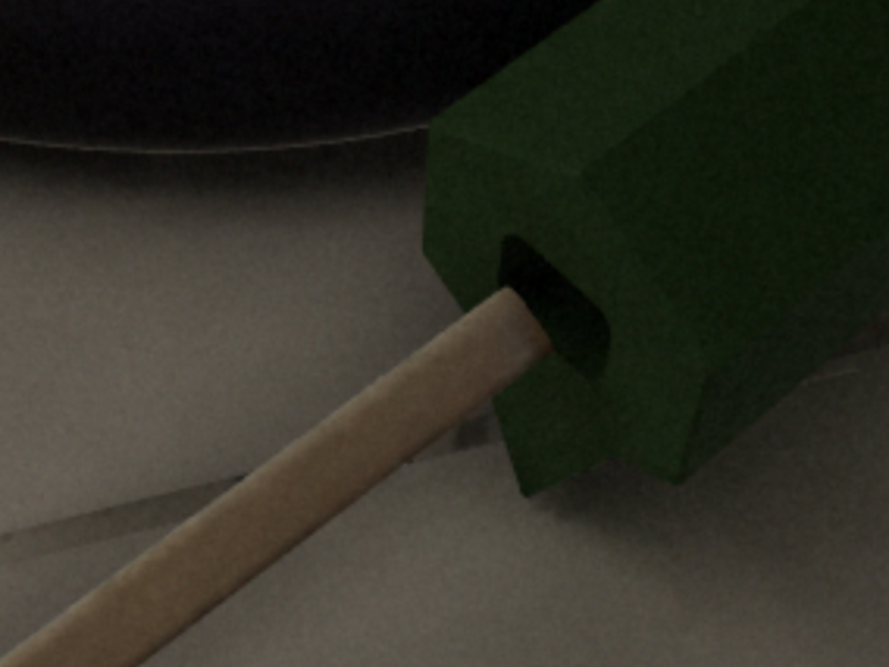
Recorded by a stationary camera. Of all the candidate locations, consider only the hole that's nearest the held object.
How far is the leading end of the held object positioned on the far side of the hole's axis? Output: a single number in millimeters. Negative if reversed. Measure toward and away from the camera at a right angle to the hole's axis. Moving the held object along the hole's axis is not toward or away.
-3.0

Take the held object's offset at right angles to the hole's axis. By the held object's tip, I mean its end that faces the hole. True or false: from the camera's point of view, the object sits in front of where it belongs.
True

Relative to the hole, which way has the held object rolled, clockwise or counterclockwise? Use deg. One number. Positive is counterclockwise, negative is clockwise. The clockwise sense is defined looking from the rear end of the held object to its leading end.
-25.9

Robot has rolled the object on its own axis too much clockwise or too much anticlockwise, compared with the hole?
clockwise

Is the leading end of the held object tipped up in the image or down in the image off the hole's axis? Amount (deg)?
down, 0.9 degrees

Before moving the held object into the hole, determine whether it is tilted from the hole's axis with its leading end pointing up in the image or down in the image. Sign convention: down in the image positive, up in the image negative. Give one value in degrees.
+0.9

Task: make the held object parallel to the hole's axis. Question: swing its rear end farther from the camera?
yes
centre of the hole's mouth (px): (553, 308)
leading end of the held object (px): (522, 323)
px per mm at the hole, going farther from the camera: 6.1
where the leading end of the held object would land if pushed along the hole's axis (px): (563, 291)
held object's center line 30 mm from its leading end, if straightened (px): (178, 590)
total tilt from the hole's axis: 2.0 degrees
